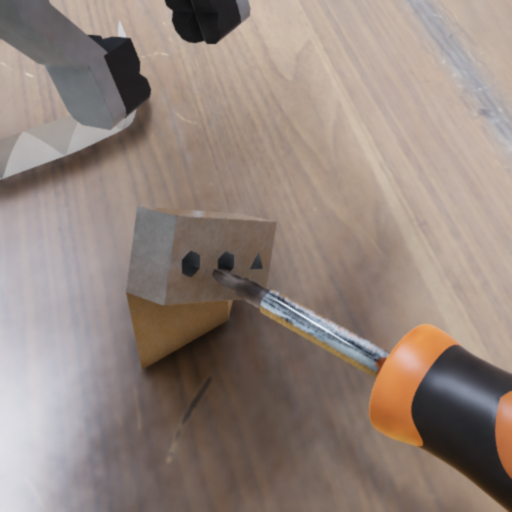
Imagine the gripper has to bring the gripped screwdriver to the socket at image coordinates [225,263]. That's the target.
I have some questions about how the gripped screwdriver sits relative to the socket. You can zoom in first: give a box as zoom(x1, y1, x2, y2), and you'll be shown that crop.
zoom(140, 190, 290, 340)
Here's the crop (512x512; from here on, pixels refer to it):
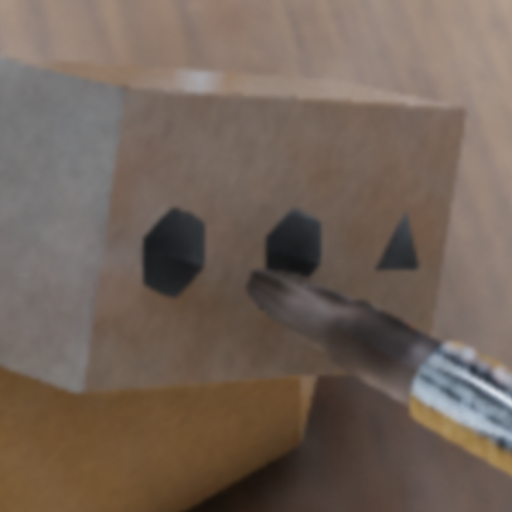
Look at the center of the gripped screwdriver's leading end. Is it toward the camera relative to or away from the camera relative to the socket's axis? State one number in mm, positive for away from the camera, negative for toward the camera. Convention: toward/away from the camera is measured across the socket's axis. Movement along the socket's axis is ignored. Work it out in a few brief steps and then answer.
Leading end at (254, 278), socket at (293, 251)
Gap along the axis ≈ 4.3 mm
Pushed straight in, it lands at (223, 269)
Its miss has a component of 62.0 px toward the camera
Scale that way ≈ 6.56 px/mm
Offset = 62.0 / 6.56 = 9.5 mm
Final answer: -9.5
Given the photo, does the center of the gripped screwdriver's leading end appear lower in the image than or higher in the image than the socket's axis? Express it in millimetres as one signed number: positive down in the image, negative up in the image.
3.7
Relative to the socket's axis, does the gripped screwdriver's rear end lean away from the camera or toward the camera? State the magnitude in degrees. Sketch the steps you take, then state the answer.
If it were straight, the gripped screwdriver would be seen about 49° from end-on
It's seen about 53° from end-on
Its rear end leans 53 - 49 = 4° away from the camera, so its leading end points toward the camera
Final answer: 4° away
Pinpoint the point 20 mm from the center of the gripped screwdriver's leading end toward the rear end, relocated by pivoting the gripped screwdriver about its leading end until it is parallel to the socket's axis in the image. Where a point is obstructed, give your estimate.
(408, 324)
